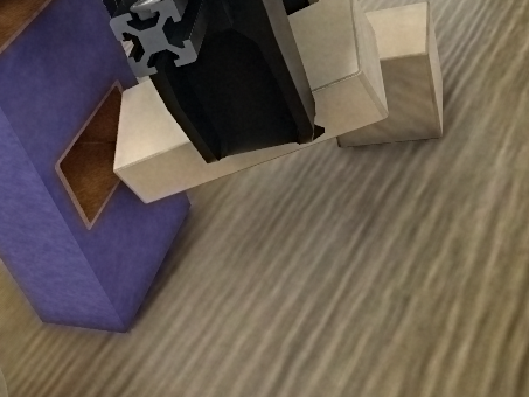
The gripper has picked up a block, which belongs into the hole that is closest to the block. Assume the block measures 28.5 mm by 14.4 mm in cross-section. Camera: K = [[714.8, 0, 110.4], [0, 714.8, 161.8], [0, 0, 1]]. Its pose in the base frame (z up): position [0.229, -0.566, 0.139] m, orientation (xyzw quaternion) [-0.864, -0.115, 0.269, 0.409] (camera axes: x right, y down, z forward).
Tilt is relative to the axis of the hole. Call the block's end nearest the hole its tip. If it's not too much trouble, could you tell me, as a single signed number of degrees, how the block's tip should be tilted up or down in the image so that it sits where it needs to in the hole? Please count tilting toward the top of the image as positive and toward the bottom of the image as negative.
+18°
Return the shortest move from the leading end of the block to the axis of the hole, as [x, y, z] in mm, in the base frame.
[0.0, 1.0, -2.2]
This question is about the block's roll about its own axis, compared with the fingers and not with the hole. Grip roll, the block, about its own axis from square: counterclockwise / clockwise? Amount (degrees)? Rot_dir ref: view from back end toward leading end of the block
14 degrees counterclockwise
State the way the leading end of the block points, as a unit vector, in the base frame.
[-0.95, -0.22, -0.21]
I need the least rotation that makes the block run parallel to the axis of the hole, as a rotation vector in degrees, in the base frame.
[0, 12, -13]
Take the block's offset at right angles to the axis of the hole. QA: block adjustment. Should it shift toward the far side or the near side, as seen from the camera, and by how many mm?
Far side, 2 mm
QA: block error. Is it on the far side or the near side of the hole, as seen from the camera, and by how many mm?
Near side, 2 mm
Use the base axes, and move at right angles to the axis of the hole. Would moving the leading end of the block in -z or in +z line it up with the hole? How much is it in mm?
2 mm -z
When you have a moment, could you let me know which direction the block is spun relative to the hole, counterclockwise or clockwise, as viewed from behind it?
Counterclockwise
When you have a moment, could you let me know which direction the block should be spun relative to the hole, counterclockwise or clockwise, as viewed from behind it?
Clockwise
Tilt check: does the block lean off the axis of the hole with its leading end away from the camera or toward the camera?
toward
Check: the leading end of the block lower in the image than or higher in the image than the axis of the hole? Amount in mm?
1 mm higher
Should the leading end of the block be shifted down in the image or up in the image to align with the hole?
down
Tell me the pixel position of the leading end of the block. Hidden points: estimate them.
(132, 146)
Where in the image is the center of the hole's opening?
(104, 151)
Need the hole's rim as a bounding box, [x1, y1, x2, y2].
[58, 83, 142, 224]
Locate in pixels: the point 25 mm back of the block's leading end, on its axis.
(220, 110)
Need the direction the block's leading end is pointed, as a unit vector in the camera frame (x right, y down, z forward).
[-0.80, 0.32, 0.50]
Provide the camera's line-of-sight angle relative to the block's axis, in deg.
62
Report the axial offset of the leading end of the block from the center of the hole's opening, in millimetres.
10
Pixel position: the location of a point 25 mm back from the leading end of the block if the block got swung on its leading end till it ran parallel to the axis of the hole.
(223, 142)
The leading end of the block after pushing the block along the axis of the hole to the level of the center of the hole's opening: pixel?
(99, 147)
